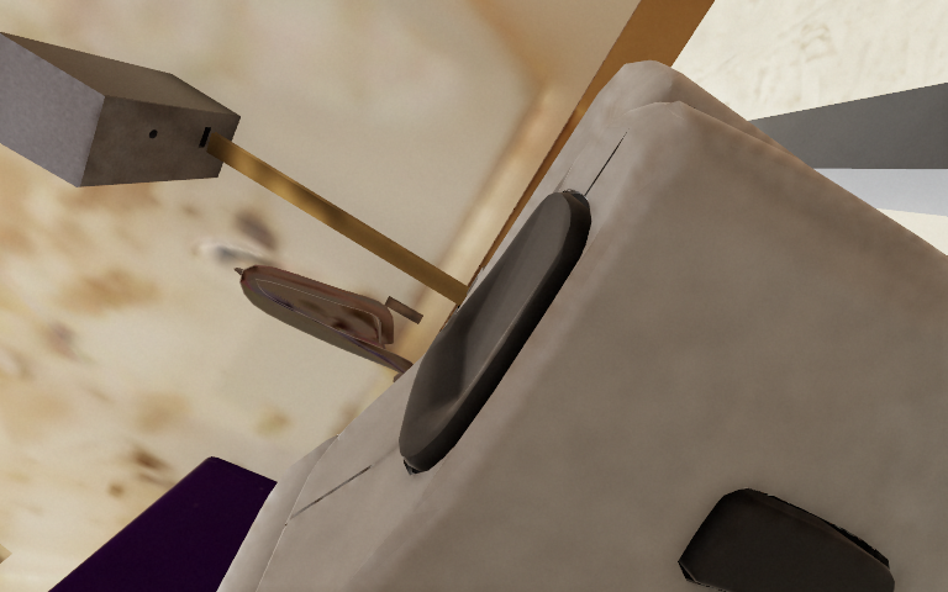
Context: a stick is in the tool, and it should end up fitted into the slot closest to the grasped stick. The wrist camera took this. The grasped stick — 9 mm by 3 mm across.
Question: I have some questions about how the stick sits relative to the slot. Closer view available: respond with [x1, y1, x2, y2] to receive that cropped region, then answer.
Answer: [170, 80, 300, 210]
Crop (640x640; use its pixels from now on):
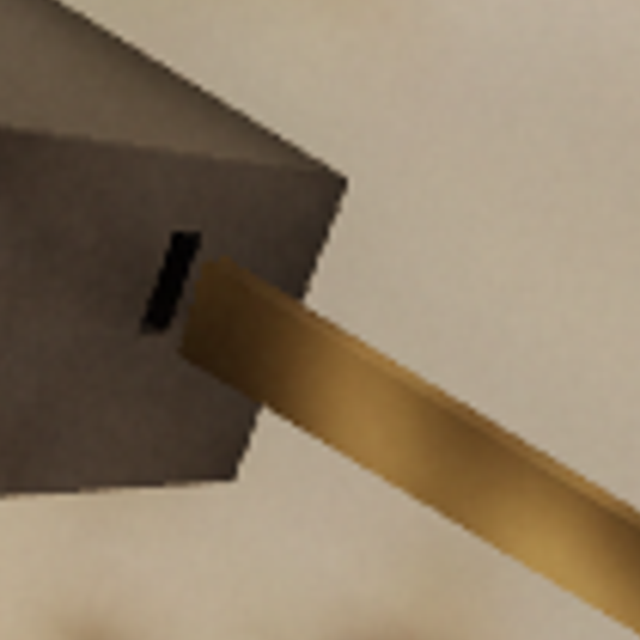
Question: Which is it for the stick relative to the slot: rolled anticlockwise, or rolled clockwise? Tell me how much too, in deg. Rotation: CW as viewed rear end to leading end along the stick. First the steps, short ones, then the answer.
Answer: Across its leading end, its midline runs from (189, 353) to (216, 259)
Matched to the slot, that would run from (185, 353) to (220, 259)
So it's rolled about 7° anticlockwise
So: 7 degrees anticlockwise
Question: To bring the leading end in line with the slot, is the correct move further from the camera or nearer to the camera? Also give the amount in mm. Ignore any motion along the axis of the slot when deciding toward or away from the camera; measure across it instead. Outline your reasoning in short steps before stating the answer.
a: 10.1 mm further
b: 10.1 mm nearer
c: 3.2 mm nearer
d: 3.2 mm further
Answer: Leading end at (202, 306), slot at (170, 283)
Gap along the axis ≈ 5.1 mm
Pushed straight in, it lands at (149, 274)
Its miss has a component of 22.9 px nearer to the camera
Scale that way ≈ 7.23 px/mm
Offset = 22.9 / 7.23 = 3.2 mm
So: d
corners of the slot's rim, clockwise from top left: (174, 231), (202, 234), (166, 334), (137, 333)
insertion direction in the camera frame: [-0.85, -0.52, -0.09]
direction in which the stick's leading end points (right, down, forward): [-0.85, -0.52, -0.08]
